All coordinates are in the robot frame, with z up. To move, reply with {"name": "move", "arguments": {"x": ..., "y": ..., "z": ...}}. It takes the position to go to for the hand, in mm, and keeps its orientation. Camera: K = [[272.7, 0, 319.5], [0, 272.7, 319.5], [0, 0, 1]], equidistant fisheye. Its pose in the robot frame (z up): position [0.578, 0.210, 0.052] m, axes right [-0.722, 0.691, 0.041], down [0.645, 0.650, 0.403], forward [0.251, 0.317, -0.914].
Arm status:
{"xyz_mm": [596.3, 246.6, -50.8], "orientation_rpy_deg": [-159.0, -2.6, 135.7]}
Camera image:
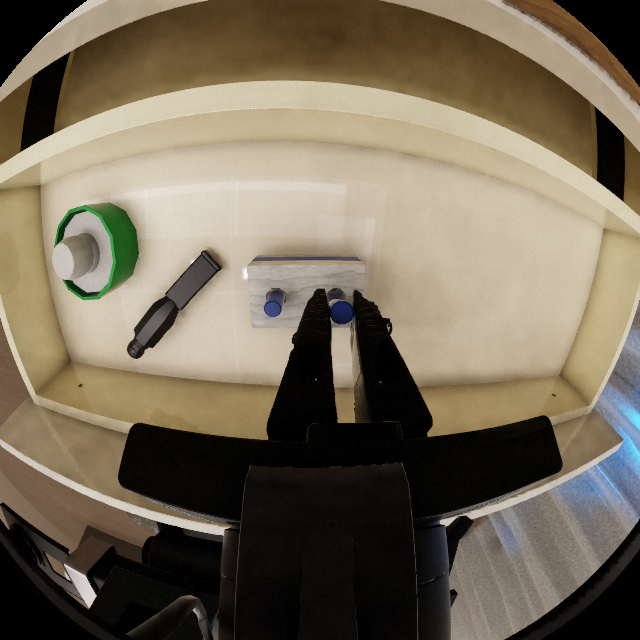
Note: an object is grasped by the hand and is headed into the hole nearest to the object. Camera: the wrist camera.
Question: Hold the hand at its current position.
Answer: {"name": "move", "arguments": {"x": 596.3, "y": 246.6, "z": -50.8}}
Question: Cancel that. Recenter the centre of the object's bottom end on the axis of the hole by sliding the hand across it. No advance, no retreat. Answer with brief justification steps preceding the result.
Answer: Now at [596.3, 246.6, -50.8]
Move by [-2.8, -1.7, 0.0]
x: 596.3 - 2.8 = 593.5
y: 246.6 - 1.7 = 244.9
z: -50.8 + 0.0 = -50.8
So: {"name": "move", "arguments": {"x": 593.5, "y": 244.9, "z": -50.8}}
